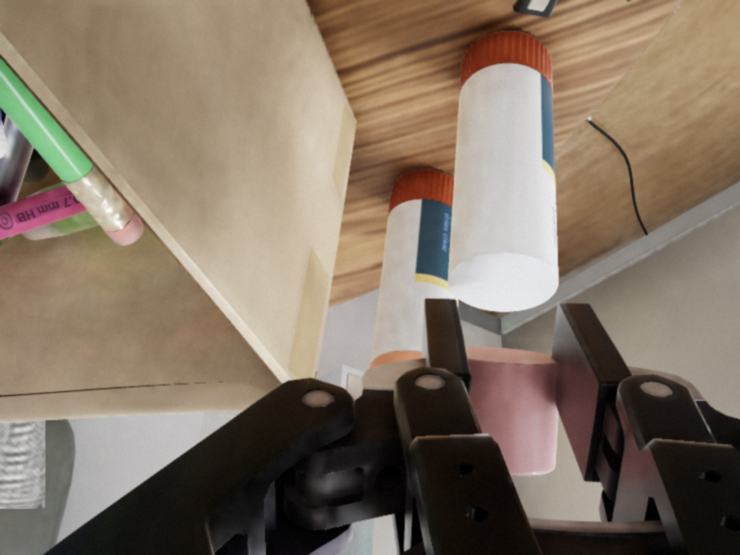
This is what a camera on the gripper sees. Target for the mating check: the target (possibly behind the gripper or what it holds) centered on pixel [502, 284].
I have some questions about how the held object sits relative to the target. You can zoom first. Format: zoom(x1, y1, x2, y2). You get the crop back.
zoom(360, 180, 650, 470)
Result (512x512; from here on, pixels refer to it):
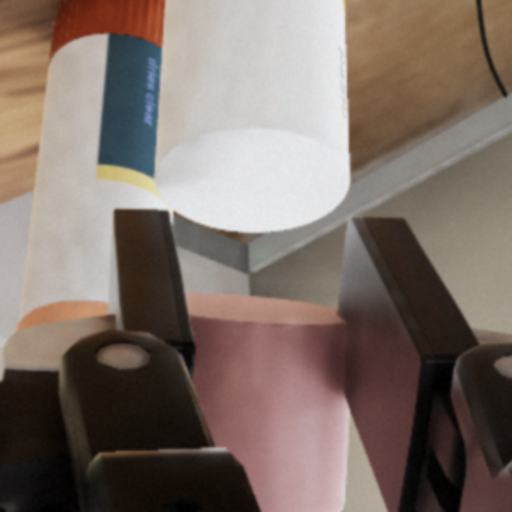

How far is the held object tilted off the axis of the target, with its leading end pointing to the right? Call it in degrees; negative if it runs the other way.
2.8

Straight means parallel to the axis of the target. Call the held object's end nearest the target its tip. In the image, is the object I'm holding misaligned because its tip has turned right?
Yes

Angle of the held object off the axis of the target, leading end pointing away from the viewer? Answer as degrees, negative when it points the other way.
-34.8

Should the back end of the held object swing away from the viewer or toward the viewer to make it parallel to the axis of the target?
Toward

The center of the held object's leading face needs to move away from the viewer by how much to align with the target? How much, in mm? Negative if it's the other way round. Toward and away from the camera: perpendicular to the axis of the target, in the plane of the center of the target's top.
2.8

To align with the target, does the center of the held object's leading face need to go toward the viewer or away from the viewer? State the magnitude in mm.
2.8 mm away

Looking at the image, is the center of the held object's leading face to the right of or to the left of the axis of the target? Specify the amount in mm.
0.3 mm left
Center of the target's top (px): [250, 183]
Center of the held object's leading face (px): [246, 307]
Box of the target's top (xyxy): [154, 128, 349, 233]
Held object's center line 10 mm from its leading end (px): [241, 384]
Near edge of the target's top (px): [251, 127]
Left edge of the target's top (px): [153, 182]
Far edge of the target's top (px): [249, 233]
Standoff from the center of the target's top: 20.9 mm
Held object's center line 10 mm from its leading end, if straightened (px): [245, 378]
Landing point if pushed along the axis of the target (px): [248, 172]
